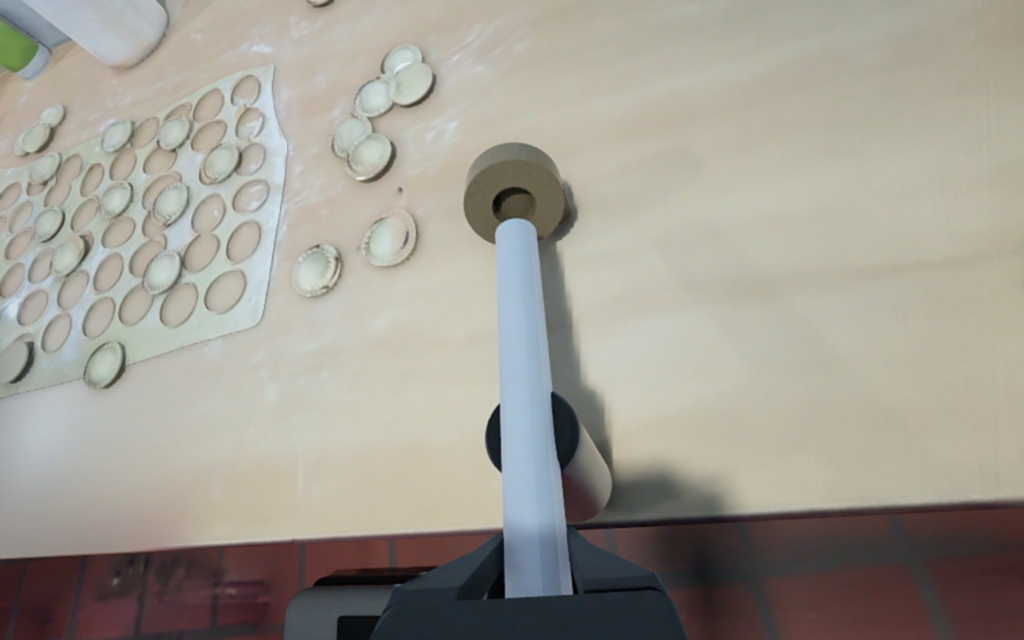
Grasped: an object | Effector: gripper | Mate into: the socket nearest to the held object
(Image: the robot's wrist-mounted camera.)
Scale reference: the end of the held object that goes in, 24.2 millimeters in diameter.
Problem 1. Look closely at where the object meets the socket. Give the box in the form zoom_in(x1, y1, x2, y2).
zoom_in(350, 150, 620, 420)
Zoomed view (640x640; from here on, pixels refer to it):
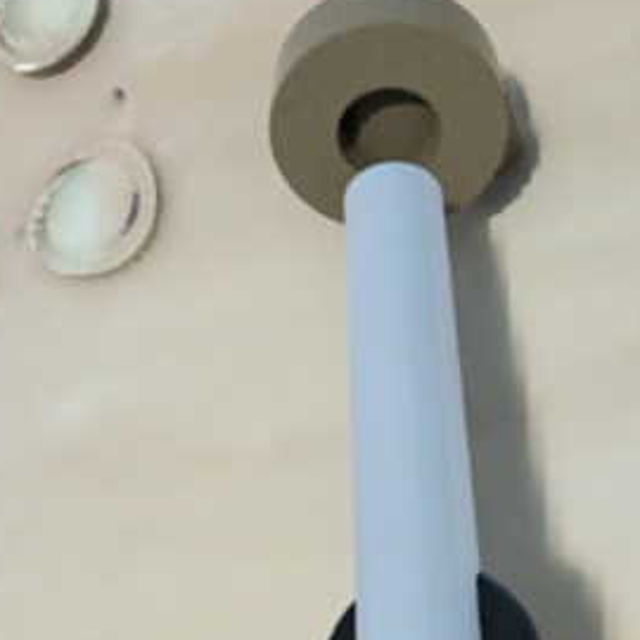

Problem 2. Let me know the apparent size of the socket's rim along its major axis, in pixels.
106 px

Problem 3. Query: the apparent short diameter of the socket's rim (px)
92 px

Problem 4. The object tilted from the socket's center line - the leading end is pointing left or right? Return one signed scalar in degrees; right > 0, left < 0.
-1

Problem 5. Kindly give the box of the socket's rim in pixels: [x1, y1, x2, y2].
[336, 87, 442, 179]

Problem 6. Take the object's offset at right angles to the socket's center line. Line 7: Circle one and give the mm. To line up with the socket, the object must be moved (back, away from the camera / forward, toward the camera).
Back, away from the camera, 2.8 mm

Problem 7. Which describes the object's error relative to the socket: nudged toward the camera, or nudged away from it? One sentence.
It's nudged toward the camera.

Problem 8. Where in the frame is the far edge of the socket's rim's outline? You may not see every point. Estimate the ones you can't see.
(391, 180)

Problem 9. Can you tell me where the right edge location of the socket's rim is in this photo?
(442, 132)

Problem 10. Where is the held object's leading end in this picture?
(393, 198)

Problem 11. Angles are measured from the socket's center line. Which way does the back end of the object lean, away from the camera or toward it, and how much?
Away from the camera, 9 degrees.

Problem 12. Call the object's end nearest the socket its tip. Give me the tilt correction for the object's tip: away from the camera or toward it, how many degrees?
Away from the camera, 9°

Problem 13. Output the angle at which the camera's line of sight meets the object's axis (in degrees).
44°

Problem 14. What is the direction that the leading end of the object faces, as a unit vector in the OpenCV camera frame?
[-0.04, -0.81, 0.58]

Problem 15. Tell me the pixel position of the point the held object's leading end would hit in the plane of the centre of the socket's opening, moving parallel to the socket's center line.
(389, 126)
